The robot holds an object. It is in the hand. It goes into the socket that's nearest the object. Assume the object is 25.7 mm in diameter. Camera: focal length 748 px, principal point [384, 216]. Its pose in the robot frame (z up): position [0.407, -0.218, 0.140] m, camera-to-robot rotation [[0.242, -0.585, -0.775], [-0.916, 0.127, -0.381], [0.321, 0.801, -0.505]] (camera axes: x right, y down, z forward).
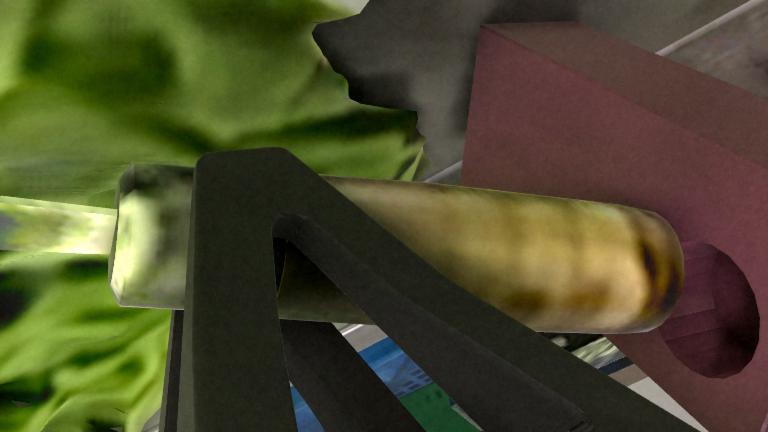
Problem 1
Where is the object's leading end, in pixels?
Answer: [645, 271]
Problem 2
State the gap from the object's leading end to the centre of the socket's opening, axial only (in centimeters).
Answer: 0.48 cm
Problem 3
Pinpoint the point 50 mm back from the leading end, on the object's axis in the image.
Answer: [426, 255]
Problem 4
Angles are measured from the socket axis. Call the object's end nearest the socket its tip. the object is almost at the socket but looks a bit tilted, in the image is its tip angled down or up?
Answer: its tip is angled down.
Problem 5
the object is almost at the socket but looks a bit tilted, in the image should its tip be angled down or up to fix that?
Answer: its tip should be angled up.
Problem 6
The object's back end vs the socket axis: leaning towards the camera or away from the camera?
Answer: Towards
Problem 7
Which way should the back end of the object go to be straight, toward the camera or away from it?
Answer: Away from the camera, by 4°.
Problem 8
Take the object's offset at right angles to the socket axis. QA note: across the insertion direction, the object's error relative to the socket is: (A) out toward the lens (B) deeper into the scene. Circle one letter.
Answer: B
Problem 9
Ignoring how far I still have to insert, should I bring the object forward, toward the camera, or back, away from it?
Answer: I should bring it forward.
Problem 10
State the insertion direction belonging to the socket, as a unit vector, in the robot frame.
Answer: [0.00, -1.00, 0.00]
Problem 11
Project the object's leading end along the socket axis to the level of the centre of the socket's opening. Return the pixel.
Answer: [663, 267]
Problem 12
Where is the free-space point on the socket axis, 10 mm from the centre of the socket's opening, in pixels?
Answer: [661, 318]
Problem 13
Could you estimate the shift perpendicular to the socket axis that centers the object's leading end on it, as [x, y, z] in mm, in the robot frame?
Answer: [2.8, 0.0, 11.6]
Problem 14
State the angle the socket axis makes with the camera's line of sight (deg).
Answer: 46 deg
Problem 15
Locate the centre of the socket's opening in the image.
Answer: [700, 309]
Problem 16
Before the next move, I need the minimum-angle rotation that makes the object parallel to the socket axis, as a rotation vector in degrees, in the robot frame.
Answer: [9, 0, 8]
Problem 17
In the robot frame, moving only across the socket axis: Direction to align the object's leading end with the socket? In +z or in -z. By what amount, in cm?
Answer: +z, 1.16 cm
